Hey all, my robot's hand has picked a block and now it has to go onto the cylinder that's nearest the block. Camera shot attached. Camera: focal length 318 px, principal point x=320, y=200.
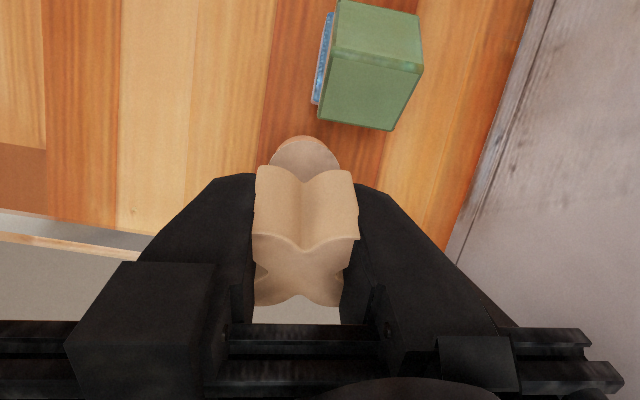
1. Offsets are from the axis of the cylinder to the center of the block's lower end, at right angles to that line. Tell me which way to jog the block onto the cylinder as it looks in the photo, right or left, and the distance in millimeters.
Right, 1 millimeter
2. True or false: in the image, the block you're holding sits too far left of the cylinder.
True
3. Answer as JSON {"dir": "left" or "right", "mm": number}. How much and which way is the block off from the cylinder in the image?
{"dir": "left", "mm": 1}
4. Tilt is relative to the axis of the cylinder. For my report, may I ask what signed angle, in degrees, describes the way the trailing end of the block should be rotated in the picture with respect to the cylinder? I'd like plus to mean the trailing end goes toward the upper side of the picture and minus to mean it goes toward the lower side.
+22°
